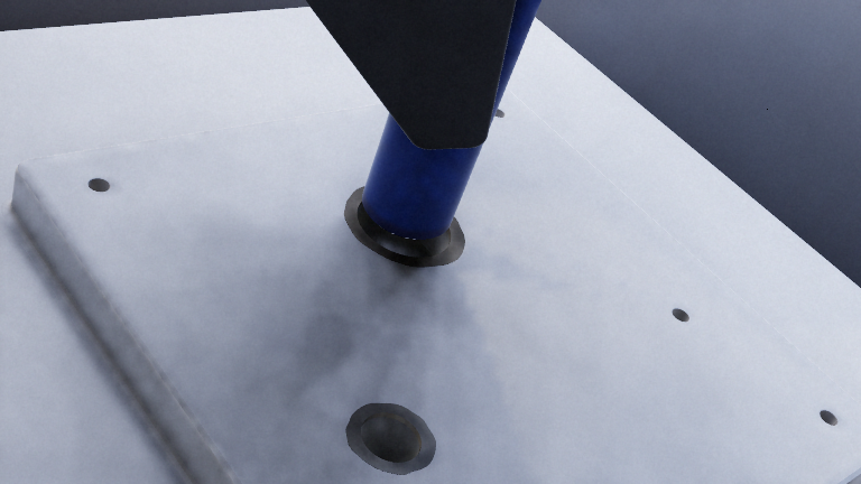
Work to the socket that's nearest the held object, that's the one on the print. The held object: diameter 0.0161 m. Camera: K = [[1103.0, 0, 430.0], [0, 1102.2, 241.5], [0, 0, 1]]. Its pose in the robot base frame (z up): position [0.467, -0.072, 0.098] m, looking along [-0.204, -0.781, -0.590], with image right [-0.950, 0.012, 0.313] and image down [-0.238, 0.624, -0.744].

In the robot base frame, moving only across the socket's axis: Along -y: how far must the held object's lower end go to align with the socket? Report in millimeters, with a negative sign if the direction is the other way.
0.0

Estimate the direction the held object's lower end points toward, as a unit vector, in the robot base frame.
[-0.03, -0.06, -1.00]

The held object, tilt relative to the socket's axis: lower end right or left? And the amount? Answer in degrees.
right, 1°

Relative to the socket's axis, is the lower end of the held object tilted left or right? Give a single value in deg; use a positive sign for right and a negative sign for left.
1

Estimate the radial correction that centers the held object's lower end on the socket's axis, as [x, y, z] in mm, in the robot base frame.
[-0.6, 0.0, 0.0]

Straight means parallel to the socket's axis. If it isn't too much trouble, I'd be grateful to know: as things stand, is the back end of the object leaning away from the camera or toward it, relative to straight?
Toward

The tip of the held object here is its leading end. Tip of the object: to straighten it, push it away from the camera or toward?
Toward

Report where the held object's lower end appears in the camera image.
(406, 209)

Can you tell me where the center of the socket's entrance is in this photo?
(404, 224)

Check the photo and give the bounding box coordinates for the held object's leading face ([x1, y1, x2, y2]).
[361, 178, 451, 241]

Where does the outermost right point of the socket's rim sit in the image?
(450, 242)

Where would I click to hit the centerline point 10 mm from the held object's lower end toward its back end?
(422, 165)

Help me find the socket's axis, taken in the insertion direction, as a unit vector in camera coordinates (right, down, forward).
[-0.31, 0.74, 0.59]

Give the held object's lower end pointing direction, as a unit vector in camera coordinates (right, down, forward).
[-0.28, 0.71, 0.64]

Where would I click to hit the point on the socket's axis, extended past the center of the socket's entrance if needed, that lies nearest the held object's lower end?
(410, 209)

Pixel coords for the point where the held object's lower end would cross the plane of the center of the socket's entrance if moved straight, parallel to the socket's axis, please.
(401, 223)

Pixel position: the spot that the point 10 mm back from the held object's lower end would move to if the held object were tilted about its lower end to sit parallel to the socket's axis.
(424, 163)
